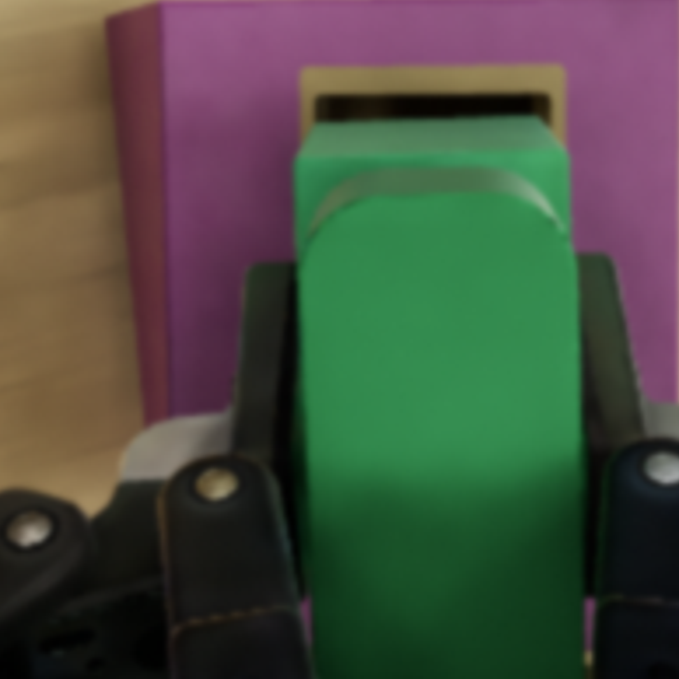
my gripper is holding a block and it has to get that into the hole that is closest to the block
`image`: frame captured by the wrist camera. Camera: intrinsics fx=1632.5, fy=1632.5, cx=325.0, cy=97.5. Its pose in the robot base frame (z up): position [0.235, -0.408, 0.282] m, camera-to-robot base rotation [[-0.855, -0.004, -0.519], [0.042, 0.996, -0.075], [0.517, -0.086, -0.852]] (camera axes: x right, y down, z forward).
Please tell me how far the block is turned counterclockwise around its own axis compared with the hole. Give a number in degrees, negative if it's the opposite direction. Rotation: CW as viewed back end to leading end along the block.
1.3
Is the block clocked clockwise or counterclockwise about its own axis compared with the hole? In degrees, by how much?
1.3° counterclockwise
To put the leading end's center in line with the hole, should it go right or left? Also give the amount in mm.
0.2 mm right
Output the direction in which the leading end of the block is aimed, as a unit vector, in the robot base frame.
[-0.56, -0.16, -0.82]
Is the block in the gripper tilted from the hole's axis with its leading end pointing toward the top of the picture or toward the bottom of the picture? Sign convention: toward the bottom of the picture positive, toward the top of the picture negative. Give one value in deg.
1.1
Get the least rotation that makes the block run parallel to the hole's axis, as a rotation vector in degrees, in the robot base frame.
[-1, 1, 1]
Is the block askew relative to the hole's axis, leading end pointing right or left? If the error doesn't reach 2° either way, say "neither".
neither
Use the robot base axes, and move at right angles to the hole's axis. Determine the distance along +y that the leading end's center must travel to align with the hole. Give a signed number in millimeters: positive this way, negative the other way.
-2.9
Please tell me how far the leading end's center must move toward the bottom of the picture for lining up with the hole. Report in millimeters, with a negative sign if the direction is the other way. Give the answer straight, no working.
-3.0
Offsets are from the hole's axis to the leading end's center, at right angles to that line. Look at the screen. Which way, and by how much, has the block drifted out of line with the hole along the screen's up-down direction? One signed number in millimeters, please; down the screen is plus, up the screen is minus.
+3.0 mm
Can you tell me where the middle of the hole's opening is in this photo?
[433, 324]
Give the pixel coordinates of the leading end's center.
[432, 347]
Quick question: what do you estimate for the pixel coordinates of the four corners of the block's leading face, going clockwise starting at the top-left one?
[310, 123], [541, 115], [552, 568], [327, 572]
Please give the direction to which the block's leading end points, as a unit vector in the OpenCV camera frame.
[0.05, -0.09, 0.99]
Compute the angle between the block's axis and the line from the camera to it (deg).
13.8
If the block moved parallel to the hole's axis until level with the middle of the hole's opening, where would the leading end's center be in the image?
[432, 345]
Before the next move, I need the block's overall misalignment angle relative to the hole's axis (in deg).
1.2
